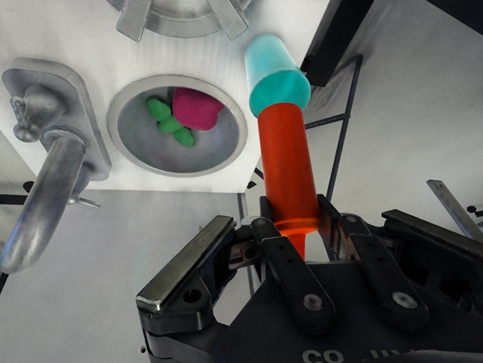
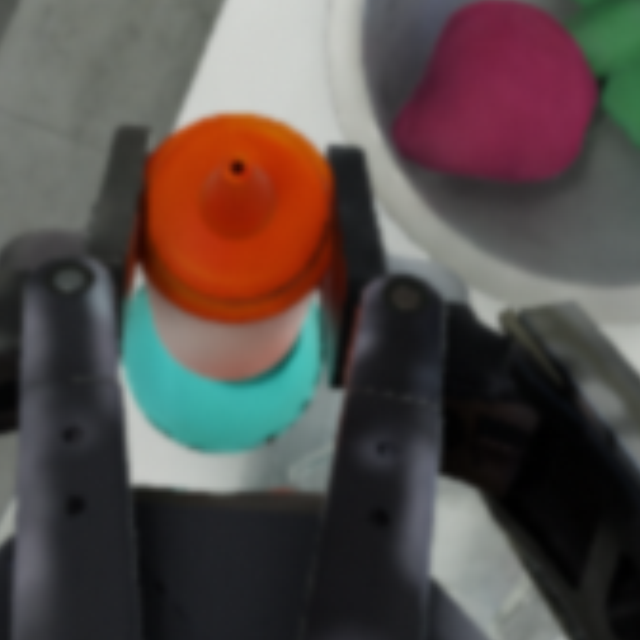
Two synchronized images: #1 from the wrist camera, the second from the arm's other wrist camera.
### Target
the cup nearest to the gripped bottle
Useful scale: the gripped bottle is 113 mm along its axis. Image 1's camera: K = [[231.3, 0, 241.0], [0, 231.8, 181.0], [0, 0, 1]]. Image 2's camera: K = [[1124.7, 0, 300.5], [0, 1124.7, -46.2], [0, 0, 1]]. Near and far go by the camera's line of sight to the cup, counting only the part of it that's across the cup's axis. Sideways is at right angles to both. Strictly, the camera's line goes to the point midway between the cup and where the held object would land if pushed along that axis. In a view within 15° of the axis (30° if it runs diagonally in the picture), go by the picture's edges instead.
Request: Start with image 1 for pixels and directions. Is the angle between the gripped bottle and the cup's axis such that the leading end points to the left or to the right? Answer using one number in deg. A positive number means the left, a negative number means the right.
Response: -8

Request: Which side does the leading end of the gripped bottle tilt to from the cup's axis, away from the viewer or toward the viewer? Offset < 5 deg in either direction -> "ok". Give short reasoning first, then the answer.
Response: Leading end at (279, 116)
50 mm back along its center line: (287, 173)
If it were straight, that would be at (295, 164)
The difference has a component of 8.2 px away from the viewer
At about 0.81 px/mm, that's 8.2 / 0.81 = 10.1 mm
Its back end leans asin(10.1 / 50) = 12° that way, so its leading end points toward the viewer
Final answer: toward

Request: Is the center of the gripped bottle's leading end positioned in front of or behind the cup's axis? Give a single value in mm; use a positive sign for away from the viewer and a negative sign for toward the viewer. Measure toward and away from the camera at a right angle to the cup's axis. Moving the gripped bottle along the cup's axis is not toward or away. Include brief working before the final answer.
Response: Leading end at (279, 116), cup at (279, 99)
Gap along the axis ≈ 6.8 mm
Pushed straight in, it lands at (277, 110)
Its miss has a component of 9.5 px away from the viewer
Scale that way ≈ 0.99 px/mm
Offset = 9.5 / 0.99 = 9.6 mm
Final answer: 9.6

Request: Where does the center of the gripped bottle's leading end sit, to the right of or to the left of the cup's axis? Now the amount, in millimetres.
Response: 4.4 mm left
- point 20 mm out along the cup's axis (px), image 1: (285, 116)
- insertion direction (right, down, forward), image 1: [-0.12, -0.81, 0.57]
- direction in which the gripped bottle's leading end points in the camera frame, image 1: [-0.06, -0.93, 0.35]
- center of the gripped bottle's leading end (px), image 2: (228, 301)
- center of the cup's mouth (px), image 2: (223, 345)
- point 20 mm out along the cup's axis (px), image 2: (215, 355)
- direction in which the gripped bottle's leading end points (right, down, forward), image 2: [-0.07, 0.45, 0.89]
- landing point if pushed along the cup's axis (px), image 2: (230, 299)
